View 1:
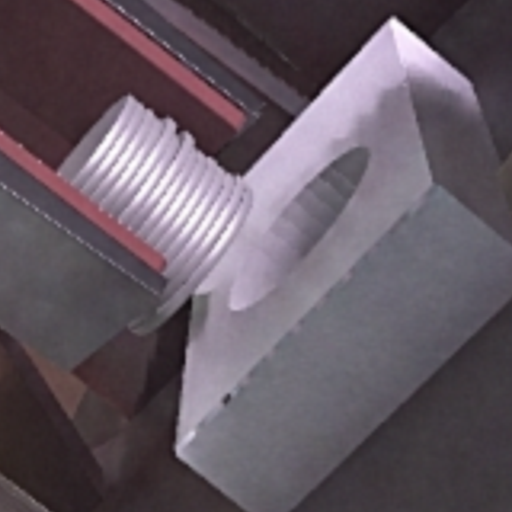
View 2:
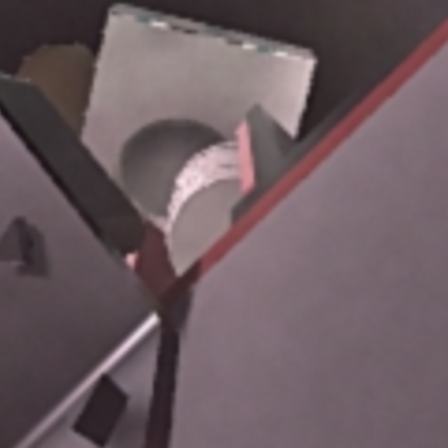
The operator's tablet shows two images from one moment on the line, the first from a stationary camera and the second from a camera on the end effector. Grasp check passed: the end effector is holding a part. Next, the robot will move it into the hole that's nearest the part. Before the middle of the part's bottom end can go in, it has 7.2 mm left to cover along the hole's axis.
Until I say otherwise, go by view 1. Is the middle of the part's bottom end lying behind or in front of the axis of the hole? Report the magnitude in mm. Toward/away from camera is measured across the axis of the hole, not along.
3 mm behind
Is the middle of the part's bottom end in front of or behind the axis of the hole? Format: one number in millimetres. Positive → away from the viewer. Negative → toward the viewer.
+3
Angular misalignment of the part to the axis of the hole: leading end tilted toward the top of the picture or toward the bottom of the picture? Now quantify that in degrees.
1.1 deg up
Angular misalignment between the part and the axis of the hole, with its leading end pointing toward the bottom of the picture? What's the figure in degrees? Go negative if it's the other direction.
-1.1
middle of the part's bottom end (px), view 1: (194, 261)
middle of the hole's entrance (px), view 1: (298, 227)
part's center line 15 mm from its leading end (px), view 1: (107, 193)
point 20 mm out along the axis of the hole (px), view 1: (183, 132)
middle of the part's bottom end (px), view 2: (233, 201)
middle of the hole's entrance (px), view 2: (176, 179)
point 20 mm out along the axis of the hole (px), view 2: (168, 211)
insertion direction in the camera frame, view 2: [-0.02, -0.14, 0.99]
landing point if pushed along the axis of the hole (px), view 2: (233, 190)
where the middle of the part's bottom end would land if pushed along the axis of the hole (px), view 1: (235, 294)
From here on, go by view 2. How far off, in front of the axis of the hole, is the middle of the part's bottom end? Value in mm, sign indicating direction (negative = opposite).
-1
